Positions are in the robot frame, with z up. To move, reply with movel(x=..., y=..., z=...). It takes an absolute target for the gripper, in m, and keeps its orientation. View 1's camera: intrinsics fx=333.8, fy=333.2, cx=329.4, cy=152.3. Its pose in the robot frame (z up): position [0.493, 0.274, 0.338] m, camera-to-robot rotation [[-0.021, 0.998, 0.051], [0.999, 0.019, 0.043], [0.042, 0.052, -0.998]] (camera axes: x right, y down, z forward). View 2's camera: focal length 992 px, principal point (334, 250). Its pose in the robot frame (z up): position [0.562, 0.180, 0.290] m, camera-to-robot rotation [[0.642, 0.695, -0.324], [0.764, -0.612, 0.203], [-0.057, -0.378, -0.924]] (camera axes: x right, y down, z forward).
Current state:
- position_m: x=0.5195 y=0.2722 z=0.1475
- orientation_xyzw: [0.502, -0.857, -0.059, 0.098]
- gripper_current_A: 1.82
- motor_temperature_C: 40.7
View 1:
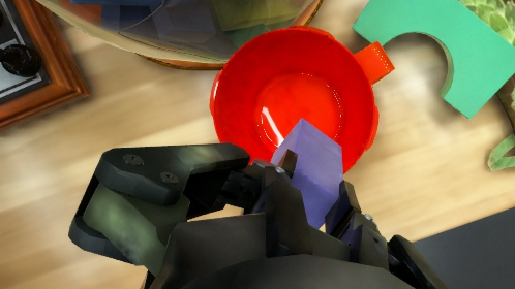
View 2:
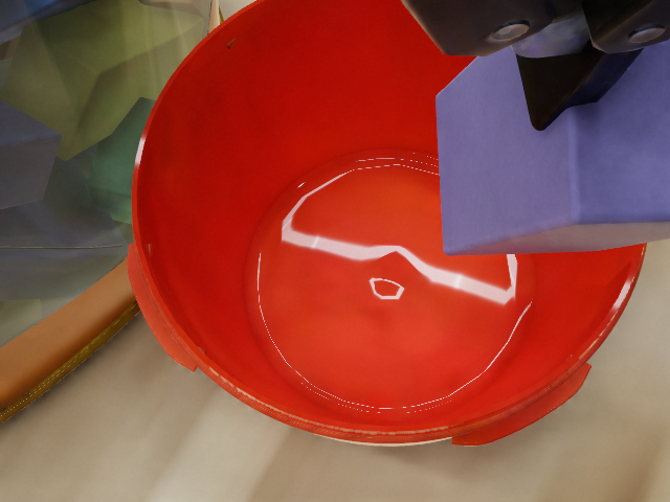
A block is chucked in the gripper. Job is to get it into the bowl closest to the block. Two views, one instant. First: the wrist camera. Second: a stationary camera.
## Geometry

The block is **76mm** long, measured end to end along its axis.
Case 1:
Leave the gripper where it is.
movel(x=0.5195, y=0.2722, z=0.1475)
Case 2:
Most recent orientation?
[0.502, -0.857, -0.059, 0.098]
